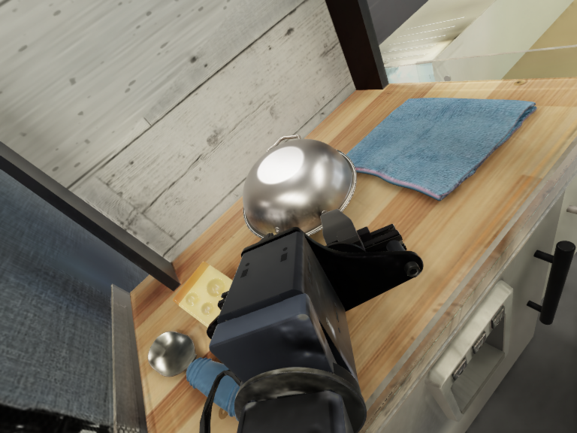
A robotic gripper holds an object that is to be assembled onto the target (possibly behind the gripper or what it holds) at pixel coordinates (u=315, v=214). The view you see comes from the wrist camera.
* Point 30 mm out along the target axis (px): [299, 191]
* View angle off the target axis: 49 degrees
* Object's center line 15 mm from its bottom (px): [291, 176]
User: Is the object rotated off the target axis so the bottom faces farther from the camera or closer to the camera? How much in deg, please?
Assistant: 7 degrees farther
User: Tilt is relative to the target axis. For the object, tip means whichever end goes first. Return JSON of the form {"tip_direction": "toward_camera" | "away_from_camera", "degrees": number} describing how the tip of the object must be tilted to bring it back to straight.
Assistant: {"tip_direction": "toward_camera", "degrees": 7}
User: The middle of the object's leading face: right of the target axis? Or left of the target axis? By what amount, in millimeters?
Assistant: 0 mm
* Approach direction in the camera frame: [0.48, 0.63, 0.61]
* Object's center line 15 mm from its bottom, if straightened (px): [289, 175]
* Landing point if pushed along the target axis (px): [316, 215]
